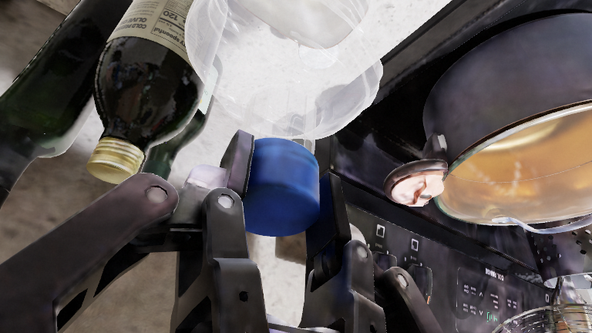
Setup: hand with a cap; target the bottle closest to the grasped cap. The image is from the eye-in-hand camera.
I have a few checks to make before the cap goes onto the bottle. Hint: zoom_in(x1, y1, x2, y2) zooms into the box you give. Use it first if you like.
zoom_in(190, 90, 340, 240)
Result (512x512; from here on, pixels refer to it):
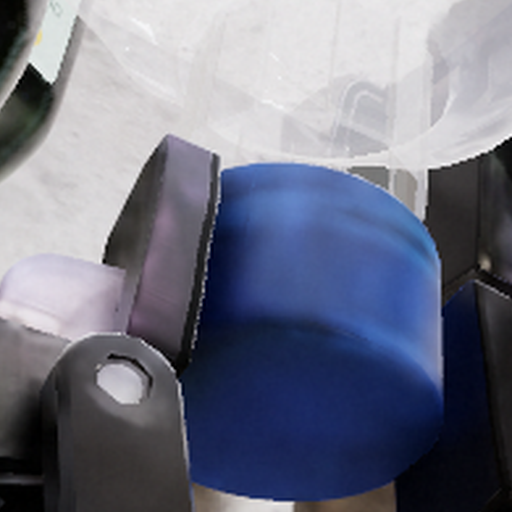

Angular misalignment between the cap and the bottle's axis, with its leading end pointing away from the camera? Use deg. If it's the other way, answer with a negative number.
10

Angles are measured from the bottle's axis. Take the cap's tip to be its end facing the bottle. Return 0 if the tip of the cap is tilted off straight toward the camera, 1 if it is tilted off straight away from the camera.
1

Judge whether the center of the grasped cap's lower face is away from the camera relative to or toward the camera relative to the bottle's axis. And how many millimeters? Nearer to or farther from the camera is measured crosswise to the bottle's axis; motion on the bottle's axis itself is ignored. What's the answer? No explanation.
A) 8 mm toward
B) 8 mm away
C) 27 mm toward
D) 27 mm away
B

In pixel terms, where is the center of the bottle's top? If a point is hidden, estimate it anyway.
(299, 193)

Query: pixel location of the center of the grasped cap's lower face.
(294, 266)

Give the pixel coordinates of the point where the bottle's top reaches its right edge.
(427, 210)

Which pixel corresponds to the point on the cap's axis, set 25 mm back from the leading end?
(276, 414)

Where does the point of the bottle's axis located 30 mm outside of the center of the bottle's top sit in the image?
(275, 388)

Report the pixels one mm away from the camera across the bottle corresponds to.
4.2

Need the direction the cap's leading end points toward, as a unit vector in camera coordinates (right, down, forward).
[0.05, -0.74, 0.67]

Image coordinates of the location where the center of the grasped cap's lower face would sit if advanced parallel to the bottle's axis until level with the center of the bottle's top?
(299, 224)

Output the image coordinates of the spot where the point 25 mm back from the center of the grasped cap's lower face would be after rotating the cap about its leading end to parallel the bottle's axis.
(273, 430)
